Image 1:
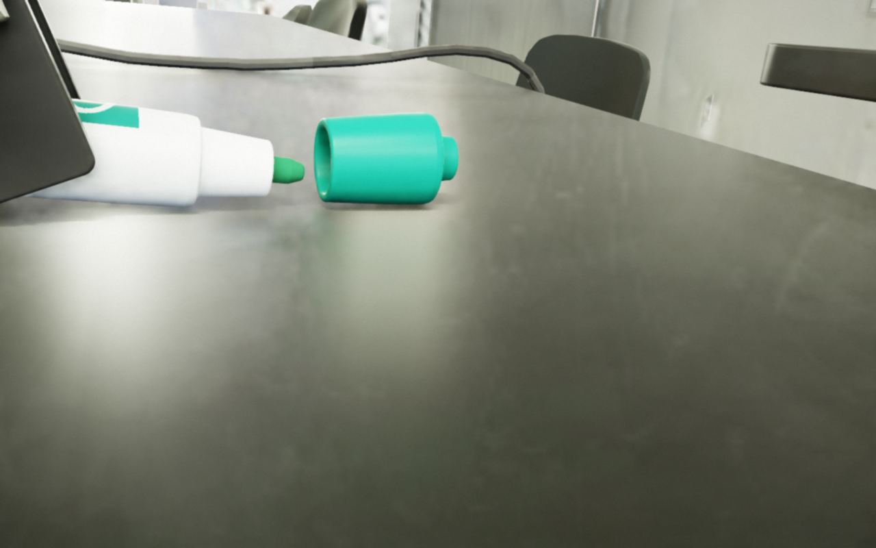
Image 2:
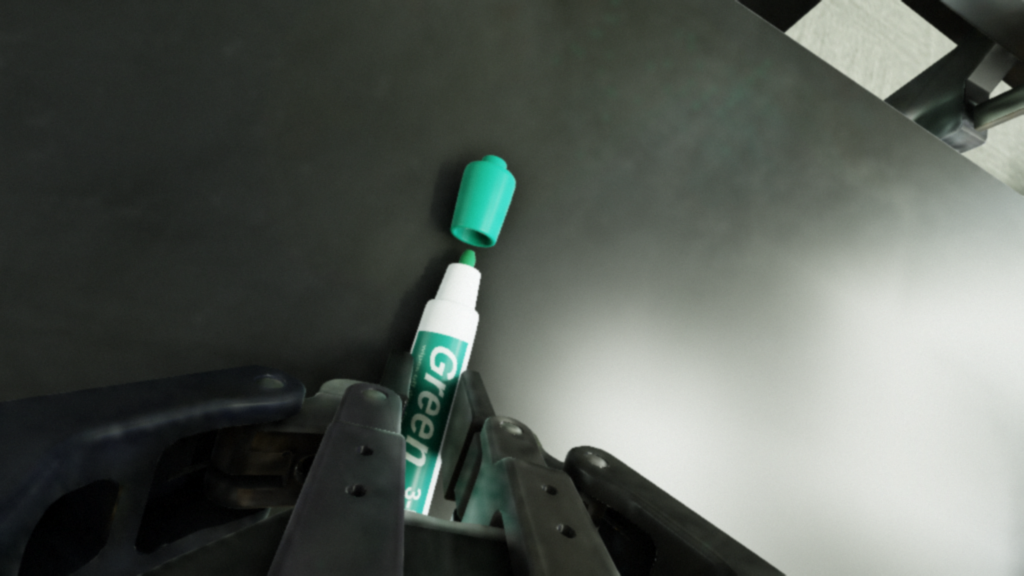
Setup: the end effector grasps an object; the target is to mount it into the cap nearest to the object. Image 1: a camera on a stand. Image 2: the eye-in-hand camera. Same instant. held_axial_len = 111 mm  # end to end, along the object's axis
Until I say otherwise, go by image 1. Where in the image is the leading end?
(303, 172)
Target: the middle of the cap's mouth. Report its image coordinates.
(322, 160)
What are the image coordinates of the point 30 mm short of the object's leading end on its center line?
(143, 156)
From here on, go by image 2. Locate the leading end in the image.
(470, 251)
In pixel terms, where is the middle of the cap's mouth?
(472, 237)
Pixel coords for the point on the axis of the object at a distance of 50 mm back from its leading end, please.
(427, 400)
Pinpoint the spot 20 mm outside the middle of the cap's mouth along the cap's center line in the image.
(455, 293)
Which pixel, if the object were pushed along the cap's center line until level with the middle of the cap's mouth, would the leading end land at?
(473, 240)
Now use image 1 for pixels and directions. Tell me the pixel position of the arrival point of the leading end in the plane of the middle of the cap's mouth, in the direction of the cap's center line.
(323, 172)
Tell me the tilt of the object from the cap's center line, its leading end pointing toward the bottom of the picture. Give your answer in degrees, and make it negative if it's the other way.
+5
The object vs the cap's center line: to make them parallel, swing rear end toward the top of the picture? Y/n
no
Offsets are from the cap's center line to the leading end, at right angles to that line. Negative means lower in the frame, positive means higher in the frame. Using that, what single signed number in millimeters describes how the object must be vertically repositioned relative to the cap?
+2.4 mm
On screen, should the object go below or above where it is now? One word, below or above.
above
